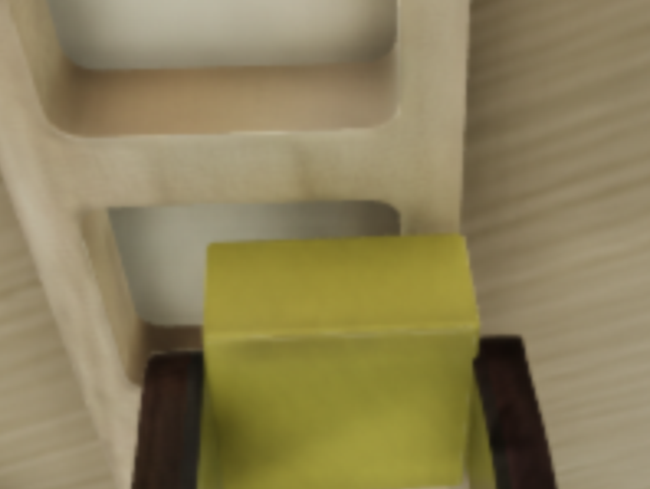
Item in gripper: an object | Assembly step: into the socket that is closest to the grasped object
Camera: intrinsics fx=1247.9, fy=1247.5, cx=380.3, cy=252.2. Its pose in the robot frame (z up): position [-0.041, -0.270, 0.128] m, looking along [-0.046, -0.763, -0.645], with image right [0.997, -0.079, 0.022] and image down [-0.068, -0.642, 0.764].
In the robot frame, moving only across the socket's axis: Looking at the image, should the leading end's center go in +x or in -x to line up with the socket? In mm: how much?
-x, 10.9 mm
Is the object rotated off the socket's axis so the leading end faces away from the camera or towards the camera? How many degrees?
away, 7°
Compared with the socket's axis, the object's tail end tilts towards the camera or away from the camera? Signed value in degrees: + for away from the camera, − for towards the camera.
-7
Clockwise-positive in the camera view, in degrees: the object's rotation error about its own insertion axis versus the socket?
2°
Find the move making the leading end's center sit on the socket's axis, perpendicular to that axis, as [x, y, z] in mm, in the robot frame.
[-10.9, 1.1, 0.0]
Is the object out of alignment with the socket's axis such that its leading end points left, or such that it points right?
left
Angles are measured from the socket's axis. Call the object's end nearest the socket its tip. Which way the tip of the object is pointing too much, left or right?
It points too much to the left.
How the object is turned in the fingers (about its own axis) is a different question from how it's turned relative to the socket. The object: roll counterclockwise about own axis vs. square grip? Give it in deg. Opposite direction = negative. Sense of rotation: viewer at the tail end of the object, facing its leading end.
-3
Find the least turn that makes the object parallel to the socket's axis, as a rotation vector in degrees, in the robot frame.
[6, -4, 0]
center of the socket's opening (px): (253, 304)
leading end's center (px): (336, 321)
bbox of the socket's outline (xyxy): [73, 200, 403, 391]
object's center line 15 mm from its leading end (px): (342, 409)
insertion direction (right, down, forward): [-0.02, -0.76, 0.64]
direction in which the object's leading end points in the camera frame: [-0.08, -0.68, 0.73]
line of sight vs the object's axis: 46°
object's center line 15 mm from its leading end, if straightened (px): (336, 418)
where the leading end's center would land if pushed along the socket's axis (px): (336, 304)
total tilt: 7°
